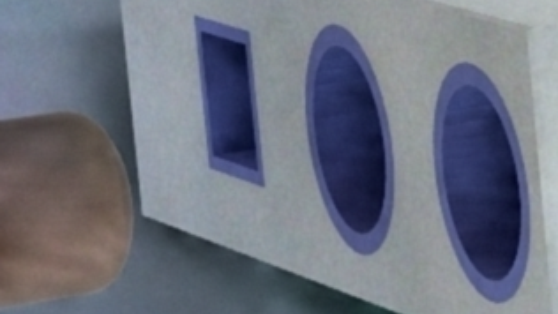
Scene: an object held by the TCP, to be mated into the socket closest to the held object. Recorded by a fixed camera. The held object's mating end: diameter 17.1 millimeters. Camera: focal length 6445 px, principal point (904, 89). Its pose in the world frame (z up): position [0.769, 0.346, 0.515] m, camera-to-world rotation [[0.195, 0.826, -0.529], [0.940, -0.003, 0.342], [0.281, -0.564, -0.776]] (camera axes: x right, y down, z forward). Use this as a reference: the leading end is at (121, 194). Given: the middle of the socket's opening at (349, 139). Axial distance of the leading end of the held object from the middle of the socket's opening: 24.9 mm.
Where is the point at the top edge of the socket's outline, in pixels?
(333, 45)
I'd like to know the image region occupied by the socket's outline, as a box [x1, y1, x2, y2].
[313, 45, 385, 234]
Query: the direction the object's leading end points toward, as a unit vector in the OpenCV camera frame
[0.89, -0.14, 0.43]
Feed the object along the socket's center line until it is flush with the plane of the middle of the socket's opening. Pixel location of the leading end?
(370, 154)
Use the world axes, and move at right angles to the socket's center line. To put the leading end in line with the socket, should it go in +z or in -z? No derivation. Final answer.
-z
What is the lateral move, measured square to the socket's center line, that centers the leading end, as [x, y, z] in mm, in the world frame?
[-4.0, -0.7, -3.5]
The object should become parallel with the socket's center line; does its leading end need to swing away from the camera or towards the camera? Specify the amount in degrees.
0 degrees
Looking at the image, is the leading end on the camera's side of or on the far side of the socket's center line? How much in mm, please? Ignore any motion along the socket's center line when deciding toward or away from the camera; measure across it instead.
5.1 mm to the camera's side
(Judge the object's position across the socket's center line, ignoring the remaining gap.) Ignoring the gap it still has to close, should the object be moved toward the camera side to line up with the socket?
No
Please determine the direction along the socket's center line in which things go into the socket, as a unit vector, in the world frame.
[-0.17, 0.98, 0.00]
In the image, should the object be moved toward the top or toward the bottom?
Top
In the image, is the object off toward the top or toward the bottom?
Bottom
